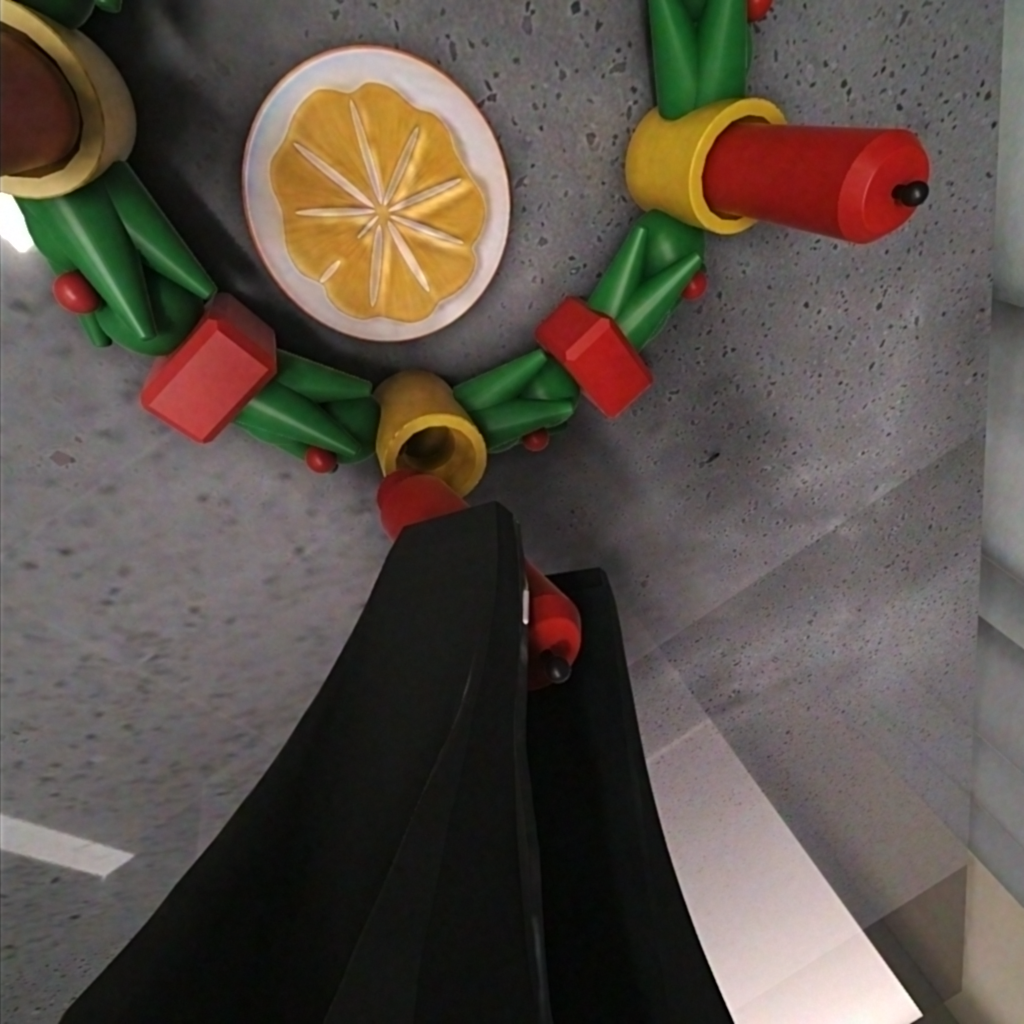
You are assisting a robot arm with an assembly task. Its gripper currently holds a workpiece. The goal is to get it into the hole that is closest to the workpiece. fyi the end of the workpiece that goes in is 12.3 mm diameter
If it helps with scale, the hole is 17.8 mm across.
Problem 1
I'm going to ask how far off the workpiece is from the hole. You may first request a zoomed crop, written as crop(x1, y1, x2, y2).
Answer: crop(270, 350, 520, 600)
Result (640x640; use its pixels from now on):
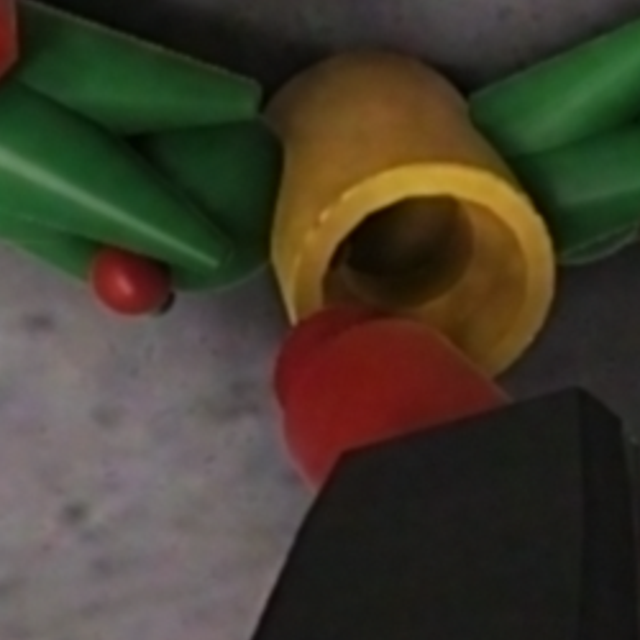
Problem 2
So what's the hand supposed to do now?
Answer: Tilt the workpiece's rear end 11 degrees left and 4 degrees to the far side, pivoting on its leading end. Shift the workpiece 9.6 mm right. Then guide it straight in.
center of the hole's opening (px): [426, 290]
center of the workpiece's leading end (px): [337, 363]
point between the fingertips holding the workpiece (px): [632, 517]
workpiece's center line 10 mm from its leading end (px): [378, 409]
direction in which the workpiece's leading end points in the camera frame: [-0.47, -0.40, 0.78]
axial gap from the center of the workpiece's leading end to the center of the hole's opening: 3.9 mm
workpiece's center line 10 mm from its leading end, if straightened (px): [359, 426]
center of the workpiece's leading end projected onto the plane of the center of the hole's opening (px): [329, 341]
